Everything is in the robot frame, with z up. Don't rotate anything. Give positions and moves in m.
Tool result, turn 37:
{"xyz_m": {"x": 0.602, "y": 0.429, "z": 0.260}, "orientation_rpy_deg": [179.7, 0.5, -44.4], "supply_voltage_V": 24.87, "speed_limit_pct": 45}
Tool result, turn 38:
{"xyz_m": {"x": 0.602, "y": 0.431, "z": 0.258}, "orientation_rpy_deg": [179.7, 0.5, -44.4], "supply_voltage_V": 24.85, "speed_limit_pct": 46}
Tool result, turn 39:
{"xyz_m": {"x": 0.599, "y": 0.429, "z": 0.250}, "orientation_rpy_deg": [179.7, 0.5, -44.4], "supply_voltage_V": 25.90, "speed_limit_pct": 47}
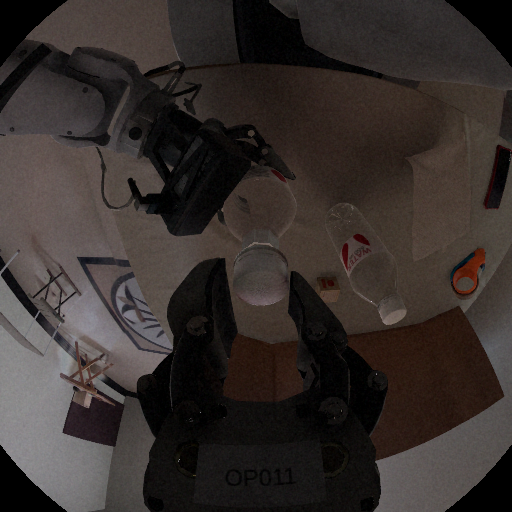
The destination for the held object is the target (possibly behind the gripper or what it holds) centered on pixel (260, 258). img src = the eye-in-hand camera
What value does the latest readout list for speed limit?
47%
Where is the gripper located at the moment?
{"x": 0.599, "y": 0.429, "z": 0.250}
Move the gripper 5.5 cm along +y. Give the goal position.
{"x": 0.599, "y": 0.484, "z": 0.250}
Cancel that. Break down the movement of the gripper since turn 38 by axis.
{"x": -0.003, "y": -0.002, "z": -0.008}
